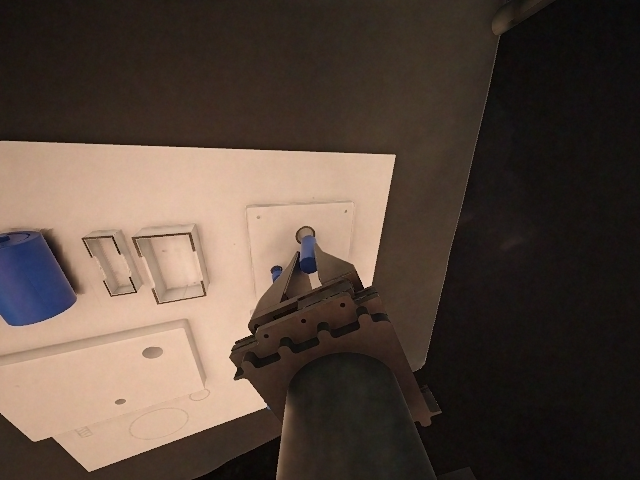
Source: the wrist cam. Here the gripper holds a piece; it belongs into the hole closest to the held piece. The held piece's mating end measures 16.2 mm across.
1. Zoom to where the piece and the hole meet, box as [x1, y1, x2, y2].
[270, 210, 370, 310]
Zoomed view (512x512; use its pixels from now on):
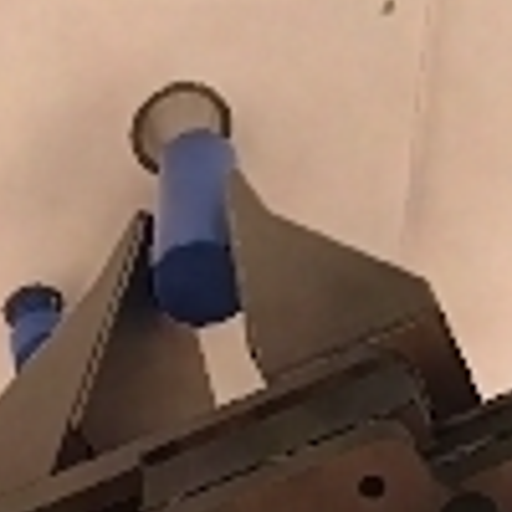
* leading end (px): (199, 165)
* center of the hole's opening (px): (181, 131)
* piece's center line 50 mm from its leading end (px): (202, 285)
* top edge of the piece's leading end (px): (198, 128)
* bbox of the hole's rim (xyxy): [141, 92, 221, 169]
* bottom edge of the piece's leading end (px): (200, 201)
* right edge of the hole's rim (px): (221, 125)
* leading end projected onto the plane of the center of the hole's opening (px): (191, 153)
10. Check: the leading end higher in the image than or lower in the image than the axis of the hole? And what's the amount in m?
lower, 0.005 m
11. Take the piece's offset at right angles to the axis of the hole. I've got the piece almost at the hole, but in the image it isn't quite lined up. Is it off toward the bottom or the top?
bottom
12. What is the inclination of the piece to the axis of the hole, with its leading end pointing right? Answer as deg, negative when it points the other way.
16
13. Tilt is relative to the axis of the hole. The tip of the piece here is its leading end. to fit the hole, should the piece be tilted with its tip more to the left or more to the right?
left
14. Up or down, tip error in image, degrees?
Down 4°
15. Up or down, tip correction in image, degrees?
Up 4°
